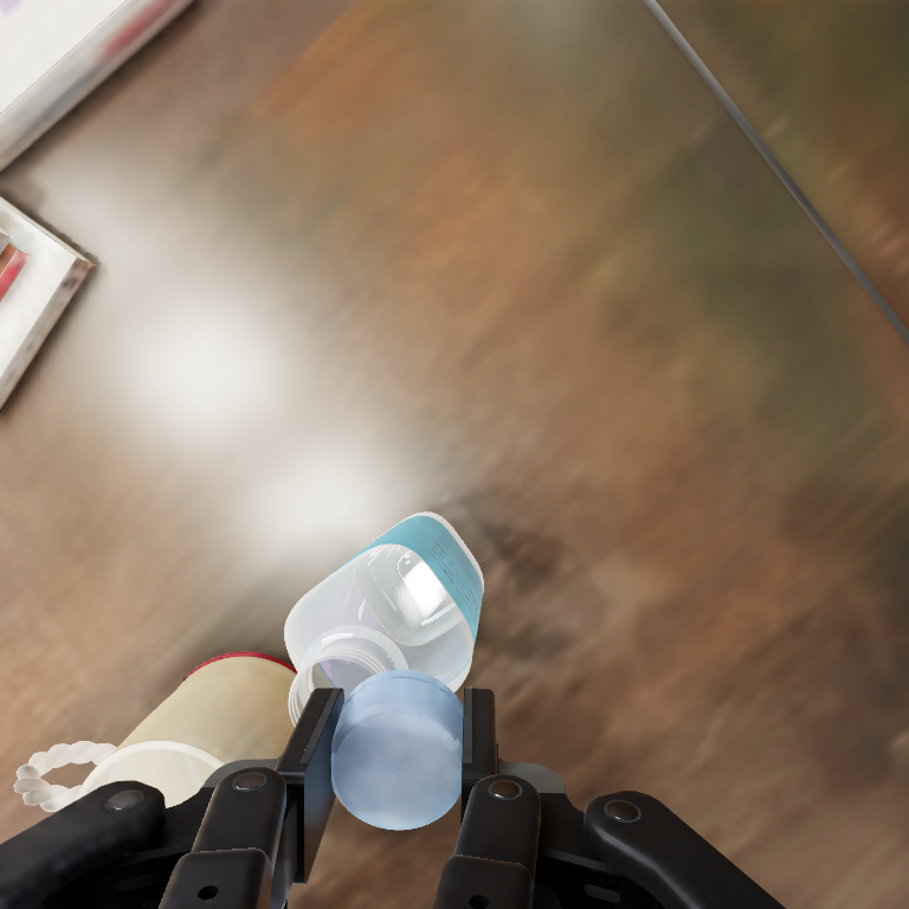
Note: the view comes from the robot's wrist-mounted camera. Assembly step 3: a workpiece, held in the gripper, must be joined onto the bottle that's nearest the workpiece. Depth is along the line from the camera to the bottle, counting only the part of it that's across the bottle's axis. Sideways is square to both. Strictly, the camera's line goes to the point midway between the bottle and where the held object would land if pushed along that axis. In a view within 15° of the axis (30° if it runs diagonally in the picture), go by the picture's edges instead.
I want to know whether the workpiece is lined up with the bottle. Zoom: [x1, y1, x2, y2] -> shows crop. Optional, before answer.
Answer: [230, 499, 640, 909]
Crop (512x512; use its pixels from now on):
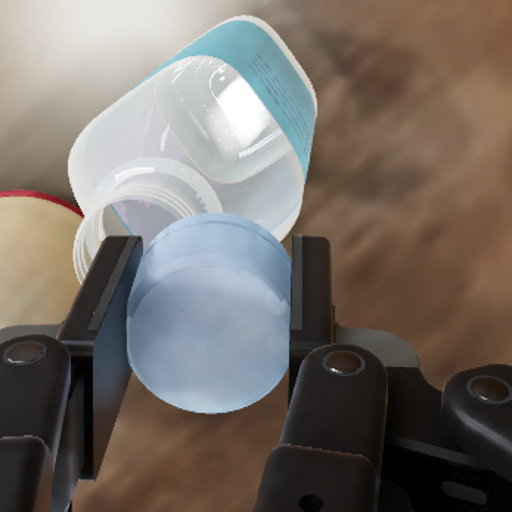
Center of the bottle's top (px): (135, 259)
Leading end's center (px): (216, 286)
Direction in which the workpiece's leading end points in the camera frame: [0.02, -0.17, 0.99]
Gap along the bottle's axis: 10.4 mm
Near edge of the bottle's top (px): (163, 201)

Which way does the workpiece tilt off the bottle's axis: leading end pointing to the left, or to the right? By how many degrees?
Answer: Left, 7.0°

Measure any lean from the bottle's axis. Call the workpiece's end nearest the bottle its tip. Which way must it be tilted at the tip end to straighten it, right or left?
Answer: right
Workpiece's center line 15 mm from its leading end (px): (208, 336)
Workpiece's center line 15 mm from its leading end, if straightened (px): (202, 325)
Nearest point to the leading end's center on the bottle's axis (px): (121, 281)

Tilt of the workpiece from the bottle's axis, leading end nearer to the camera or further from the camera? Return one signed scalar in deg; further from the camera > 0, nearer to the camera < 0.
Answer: -4.8

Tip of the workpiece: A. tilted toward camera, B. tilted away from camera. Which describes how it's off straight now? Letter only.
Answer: A
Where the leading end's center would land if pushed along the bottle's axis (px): (225, 263)
